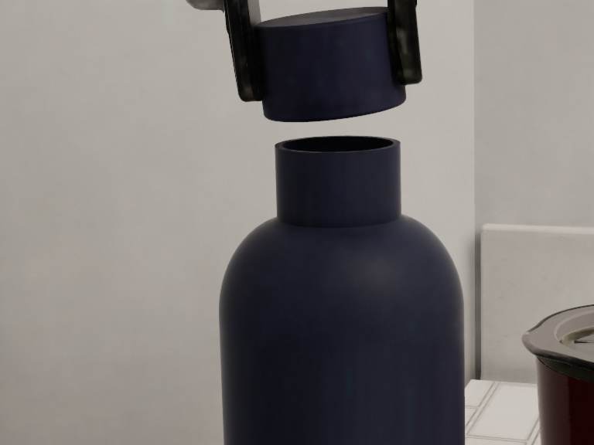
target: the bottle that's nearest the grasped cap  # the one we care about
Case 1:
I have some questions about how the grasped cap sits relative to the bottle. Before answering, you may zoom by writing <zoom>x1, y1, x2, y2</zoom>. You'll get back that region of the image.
<zoom>200, 0, 460, 260</zoom>
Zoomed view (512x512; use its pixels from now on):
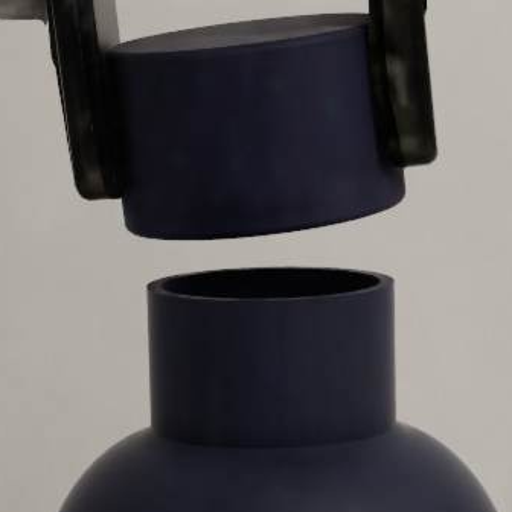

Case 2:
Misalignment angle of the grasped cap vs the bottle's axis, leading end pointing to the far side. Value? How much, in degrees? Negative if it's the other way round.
2

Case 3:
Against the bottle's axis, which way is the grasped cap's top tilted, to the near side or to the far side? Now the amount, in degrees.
2 degrees to the near side

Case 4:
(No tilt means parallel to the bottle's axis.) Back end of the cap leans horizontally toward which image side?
Left

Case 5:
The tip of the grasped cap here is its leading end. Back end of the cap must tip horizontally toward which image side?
Right

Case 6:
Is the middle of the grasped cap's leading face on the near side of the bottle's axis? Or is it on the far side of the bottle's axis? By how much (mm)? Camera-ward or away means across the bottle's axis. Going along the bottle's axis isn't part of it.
10.3 mm to the far side

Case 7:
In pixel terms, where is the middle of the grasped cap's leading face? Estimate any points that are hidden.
[265, 214]

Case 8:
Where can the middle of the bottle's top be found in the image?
[270, 282]

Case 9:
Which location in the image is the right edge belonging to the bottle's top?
[395, 279]

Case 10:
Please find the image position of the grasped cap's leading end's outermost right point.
[406, 198]

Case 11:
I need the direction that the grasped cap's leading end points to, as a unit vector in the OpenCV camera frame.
[0.12, 0.97, 0.22]

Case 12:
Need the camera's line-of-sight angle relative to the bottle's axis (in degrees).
82

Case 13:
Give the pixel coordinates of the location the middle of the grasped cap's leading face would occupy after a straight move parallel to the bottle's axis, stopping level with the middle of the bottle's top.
[267, 273]

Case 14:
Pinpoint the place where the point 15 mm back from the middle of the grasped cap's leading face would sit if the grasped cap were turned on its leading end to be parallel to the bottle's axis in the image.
[263, 114]

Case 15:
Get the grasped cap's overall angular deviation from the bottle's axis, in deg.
6
